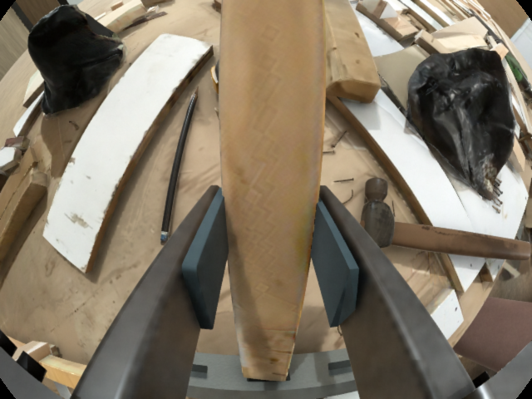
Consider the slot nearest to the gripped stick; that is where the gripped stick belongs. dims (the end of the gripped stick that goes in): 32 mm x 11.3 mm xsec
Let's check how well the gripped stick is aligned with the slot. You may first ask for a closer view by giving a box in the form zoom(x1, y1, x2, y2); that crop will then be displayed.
zoom(200, 279, 320, 399)
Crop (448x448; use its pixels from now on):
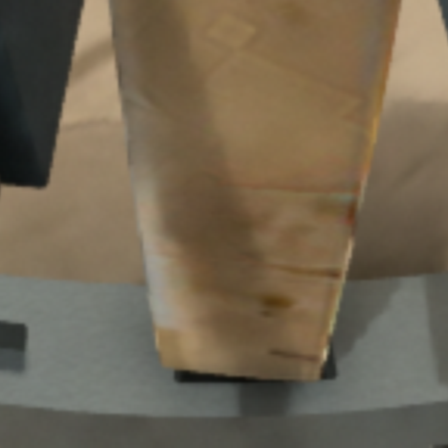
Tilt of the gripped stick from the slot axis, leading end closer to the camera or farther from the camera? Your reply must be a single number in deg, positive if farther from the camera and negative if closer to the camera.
-1
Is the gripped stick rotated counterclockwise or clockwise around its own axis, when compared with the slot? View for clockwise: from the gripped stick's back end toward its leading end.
clockwise
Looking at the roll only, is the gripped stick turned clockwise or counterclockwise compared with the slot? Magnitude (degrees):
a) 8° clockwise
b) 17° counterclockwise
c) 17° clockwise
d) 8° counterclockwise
a
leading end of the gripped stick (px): (242, 353)
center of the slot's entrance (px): (255, 357)
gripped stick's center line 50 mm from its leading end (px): (245, 245)
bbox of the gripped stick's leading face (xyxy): [161, 323, 320, 382]
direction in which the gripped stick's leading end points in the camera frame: [-0.01, 0.92, 0.40]
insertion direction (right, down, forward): [-0.02, 0.91, 0.41]
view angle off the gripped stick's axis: 21°
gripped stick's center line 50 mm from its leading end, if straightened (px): (246, 249)
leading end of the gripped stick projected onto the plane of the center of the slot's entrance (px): (242, 355)
